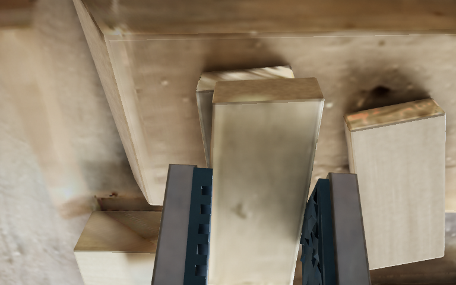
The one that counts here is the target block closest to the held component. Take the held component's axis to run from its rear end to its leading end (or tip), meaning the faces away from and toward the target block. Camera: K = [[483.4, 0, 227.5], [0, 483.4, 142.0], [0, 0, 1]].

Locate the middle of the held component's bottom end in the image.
[255, 173]

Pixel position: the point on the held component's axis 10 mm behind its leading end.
[257, 196]

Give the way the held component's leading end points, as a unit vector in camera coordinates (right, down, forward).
[0.03, -0.47, 0.88]

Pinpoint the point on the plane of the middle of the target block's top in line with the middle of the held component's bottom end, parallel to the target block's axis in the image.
[255, 167]

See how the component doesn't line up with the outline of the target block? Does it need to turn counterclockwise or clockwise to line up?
counterclockwise

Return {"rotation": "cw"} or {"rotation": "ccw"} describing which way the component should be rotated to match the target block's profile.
{"rotation": "ccw"}

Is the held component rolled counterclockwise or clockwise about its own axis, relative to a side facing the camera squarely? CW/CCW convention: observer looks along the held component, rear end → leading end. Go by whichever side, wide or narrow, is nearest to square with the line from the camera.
clockwise

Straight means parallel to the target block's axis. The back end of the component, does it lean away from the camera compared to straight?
Yes

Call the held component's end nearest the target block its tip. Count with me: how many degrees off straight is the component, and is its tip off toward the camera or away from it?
2 degrees, toward the camera.

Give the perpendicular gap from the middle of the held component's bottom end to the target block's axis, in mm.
0.6 mm
